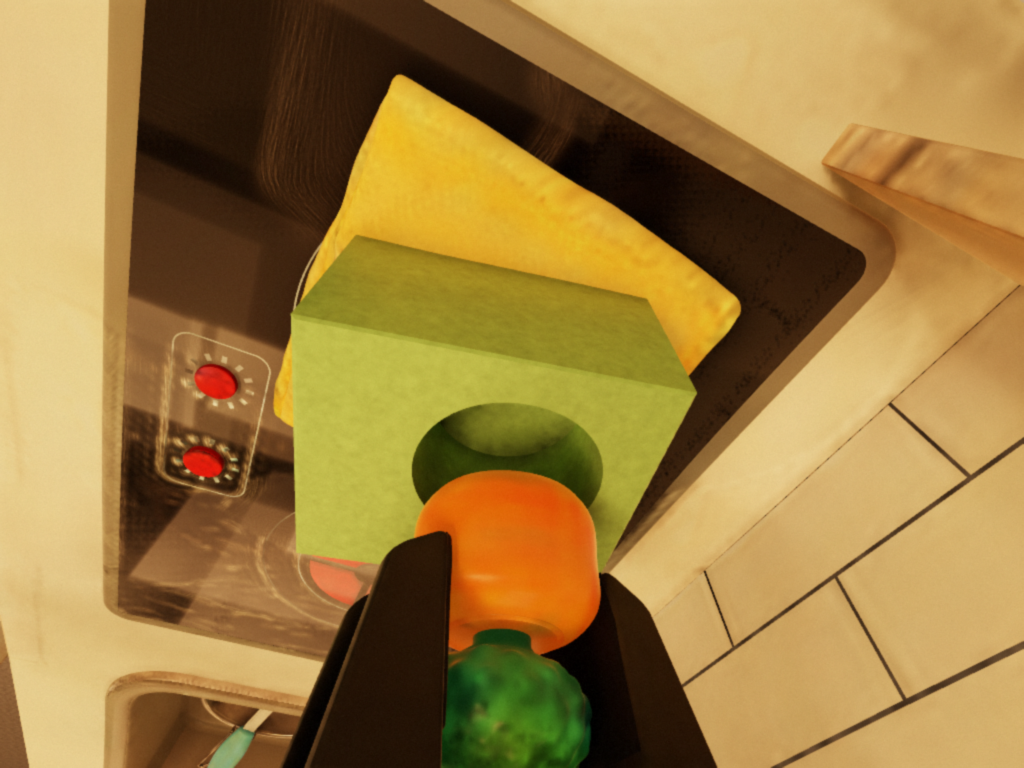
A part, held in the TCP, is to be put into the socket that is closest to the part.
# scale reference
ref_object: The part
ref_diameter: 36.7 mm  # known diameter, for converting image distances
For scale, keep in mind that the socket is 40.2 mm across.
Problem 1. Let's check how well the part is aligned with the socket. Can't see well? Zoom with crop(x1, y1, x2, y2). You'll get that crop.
crop(210, 220, 730, 740)
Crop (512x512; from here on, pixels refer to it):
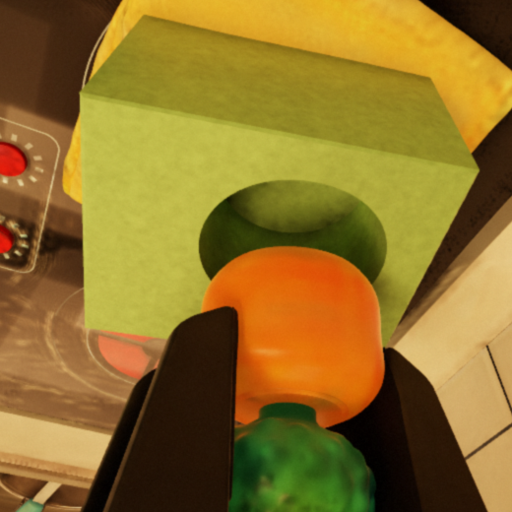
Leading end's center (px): x=291, y=288
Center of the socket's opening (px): x=292, y=254
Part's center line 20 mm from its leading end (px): x=288, y=382
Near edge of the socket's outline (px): x=293, y=178
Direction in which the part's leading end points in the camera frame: [0.02, -0.71, 0.71]
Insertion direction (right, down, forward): [0.00, -0.56, 0.83]
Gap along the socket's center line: 3 mm
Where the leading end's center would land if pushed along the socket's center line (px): x=291, y=277
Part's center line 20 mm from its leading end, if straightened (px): x=290, y=372
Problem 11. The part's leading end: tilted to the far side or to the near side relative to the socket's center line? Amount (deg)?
11 deg to the near side
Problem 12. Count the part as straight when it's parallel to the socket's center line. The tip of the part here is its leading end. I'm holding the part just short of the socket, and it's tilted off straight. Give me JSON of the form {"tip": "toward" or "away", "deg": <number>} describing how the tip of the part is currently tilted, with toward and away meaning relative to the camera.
{"tip": "toward", "deg": 11}
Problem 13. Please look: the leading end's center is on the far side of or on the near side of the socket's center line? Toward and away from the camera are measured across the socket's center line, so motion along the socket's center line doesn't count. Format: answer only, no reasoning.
Far side
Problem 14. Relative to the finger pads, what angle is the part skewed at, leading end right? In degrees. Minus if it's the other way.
-1
